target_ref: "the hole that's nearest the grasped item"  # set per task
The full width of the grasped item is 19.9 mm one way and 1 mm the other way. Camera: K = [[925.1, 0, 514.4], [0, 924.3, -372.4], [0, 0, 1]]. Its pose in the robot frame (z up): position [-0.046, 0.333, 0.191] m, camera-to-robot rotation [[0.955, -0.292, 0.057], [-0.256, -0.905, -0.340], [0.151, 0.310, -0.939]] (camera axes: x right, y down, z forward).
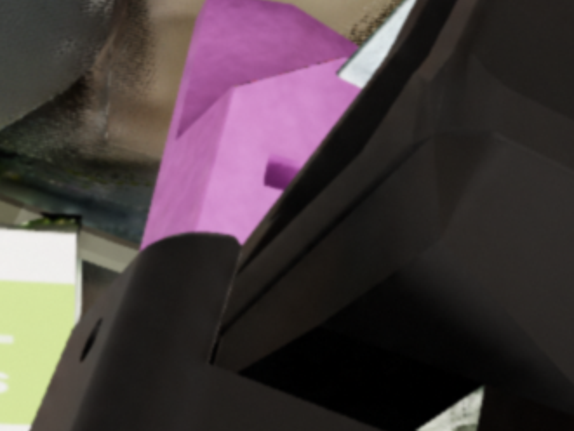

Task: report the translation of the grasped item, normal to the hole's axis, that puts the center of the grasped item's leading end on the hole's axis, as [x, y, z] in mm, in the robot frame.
[-2.0, -3.4, 8.9]
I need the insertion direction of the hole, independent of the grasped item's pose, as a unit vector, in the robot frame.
[-0.68, -0.62, -0.39]
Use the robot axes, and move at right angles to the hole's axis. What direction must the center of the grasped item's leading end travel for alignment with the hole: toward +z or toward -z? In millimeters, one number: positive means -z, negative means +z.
-8.9
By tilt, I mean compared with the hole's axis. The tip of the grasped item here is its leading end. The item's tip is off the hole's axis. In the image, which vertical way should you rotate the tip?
Up
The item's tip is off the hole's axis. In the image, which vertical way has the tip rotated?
Down
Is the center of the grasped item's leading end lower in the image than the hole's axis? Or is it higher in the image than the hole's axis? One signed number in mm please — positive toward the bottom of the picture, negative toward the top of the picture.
-9.7
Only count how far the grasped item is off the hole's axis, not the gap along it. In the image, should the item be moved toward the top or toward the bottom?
Bottom
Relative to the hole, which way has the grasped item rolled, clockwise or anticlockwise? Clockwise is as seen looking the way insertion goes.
Clockwise
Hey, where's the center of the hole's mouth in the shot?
(321, 184)
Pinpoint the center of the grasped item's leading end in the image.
(375, 96)
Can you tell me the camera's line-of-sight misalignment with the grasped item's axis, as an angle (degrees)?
41
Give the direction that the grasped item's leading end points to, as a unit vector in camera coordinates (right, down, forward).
[-0.56, 0.72, 0.41]
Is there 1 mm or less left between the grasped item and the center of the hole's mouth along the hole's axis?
No
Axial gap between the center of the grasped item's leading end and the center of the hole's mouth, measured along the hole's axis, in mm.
22.3 mm
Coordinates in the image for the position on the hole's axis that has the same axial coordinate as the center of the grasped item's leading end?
(371, 148)
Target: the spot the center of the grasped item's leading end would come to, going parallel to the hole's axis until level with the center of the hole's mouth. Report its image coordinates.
(327, 133)
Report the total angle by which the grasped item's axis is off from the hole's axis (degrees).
9
